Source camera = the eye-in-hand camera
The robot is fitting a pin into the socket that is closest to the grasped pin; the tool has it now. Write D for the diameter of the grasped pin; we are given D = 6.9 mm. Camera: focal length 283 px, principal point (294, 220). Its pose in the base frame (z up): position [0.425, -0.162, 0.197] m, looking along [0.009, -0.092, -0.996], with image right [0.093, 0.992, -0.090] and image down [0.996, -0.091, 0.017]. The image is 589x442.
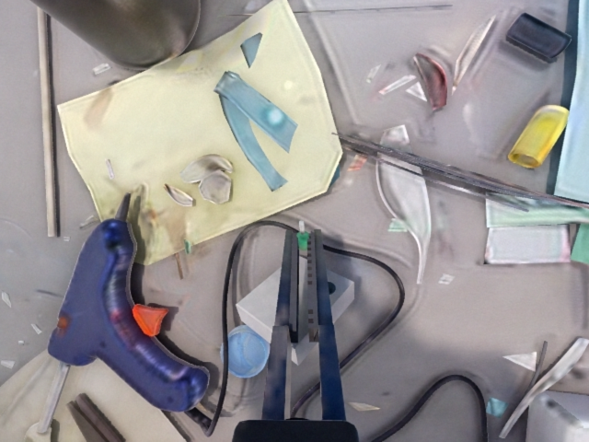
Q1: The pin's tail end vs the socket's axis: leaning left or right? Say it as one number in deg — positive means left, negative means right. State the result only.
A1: -1

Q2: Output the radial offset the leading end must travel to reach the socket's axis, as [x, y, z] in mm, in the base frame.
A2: [3.1, 9.9, 4.9]

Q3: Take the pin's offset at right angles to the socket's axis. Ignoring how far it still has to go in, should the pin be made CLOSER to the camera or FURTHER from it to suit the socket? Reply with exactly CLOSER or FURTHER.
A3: CLOSER

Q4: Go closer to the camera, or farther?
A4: Closer.

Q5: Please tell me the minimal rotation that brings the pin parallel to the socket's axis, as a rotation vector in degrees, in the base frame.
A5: [1, 1, 1]
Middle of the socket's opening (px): (326, 288)
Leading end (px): (304, 247)
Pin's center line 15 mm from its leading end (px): (301, 224)
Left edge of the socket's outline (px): (319, 288)
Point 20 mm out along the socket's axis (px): (324, 261)
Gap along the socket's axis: 26.0 mm
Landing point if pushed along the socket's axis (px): (308, 282)
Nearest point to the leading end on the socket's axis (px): (323, 252)
